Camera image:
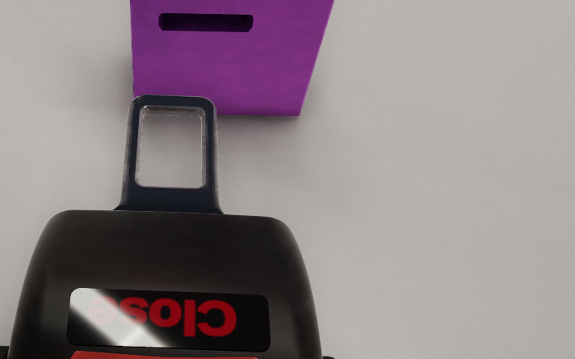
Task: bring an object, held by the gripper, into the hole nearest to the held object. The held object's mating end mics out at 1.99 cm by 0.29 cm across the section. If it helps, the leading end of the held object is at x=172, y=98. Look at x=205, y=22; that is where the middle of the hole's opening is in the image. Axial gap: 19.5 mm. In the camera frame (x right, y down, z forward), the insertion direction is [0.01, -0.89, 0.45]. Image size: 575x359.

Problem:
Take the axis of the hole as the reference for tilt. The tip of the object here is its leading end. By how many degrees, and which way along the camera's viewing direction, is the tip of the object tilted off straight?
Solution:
8.7° away from the camera
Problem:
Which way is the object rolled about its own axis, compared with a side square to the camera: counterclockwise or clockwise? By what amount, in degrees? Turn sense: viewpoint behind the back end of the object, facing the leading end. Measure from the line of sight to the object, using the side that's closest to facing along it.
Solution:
0.5° clockwise
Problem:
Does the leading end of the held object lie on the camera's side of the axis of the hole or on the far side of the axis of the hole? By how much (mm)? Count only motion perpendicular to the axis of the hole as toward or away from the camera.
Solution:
3.9 mm to the far side
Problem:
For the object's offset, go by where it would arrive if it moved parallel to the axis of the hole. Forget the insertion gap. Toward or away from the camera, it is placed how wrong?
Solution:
Too far away from the camera
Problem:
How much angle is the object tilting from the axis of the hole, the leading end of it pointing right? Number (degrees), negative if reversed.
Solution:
0.6
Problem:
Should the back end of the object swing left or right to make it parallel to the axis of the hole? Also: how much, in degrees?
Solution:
0.6° right
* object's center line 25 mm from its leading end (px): x=170, y=179
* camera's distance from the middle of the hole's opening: 17.0 cm
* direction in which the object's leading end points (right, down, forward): [0.03, -0.81, 0.58]
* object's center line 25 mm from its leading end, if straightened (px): x=172, y=190
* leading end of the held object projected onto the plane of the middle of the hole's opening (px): x=173, y=35
